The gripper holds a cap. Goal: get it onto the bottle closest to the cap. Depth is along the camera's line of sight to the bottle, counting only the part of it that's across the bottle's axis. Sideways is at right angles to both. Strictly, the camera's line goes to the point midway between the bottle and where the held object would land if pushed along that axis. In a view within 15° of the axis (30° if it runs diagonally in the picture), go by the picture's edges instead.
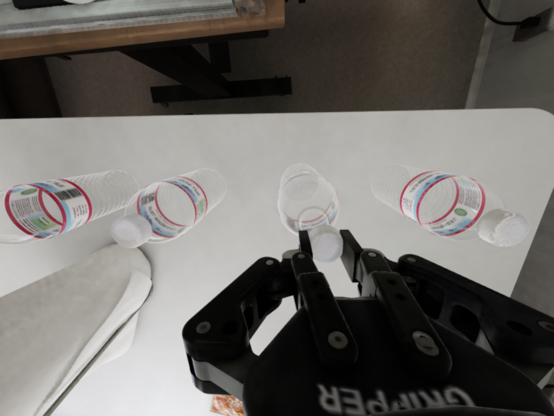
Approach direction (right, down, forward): [0.04, -0.31, 0.95]
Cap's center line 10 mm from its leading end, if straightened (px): (325, 247)
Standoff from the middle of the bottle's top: 2 mm
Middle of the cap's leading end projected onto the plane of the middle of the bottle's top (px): (322, 240)
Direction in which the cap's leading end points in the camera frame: [0.06, -0.28, 0.96]
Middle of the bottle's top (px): (315, 226)
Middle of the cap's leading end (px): (323, 241)
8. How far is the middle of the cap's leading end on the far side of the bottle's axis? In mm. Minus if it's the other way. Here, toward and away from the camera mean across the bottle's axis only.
13
